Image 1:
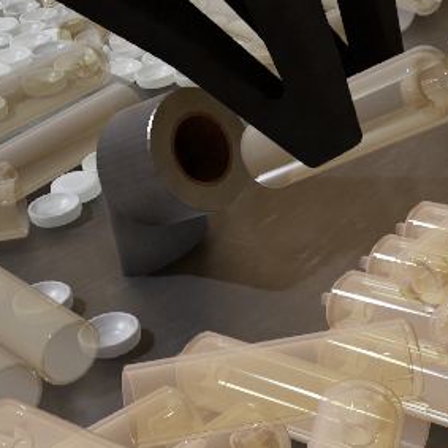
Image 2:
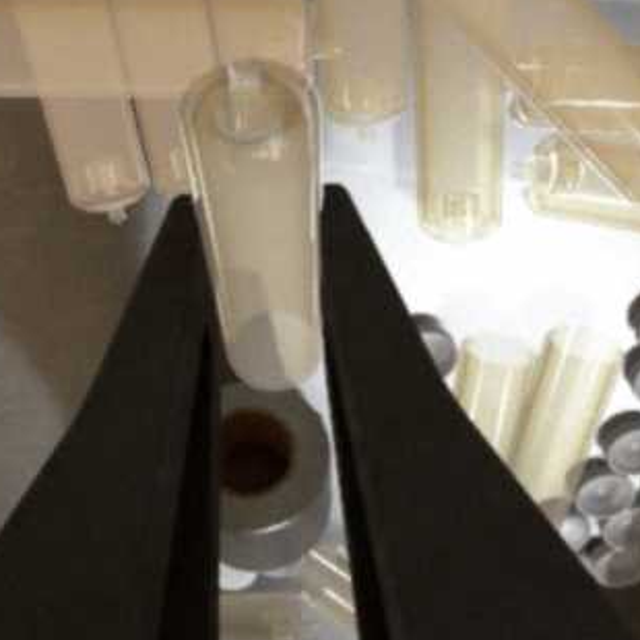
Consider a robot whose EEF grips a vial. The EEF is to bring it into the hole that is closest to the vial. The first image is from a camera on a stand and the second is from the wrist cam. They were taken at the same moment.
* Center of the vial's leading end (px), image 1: (268,154)
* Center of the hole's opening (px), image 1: (202,148)
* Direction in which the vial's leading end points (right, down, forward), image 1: [-0.69, 0.21, 0.69]
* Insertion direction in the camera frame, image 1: [-0.72, 0.15, 0.67]
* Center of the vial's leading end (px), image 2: (275,347)
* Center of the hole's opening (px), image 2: (248,451)
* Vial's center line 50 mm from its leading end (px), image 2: (245,95)
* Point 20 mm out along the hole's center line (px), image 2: (236,393)
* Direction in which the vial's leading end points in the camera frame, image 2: [0.10, 0.57, 0.81]
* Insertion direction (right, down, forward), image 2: [0.10, 0.63, 0.77]
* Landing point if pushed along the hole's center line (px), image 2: (284,427)
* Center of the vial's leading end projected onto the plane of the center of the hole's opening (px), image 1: (191,177)
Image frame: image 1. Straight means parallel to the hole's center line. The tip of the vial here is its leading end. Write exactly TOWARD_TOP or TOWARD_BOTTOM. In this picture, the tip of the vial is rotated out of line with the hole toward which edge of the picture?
TOWARD_BOTTOM
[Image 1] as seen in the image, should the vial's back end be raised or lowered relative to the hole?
it should be lowered.
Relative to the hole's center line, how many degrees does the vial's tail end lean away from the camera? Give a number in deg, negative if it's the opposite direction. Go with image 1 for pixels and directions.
-1
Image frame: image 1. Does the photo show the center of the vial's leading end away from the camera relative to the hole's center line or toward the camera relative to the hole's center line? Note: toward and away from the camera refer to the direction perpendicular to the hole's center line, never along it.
Toward
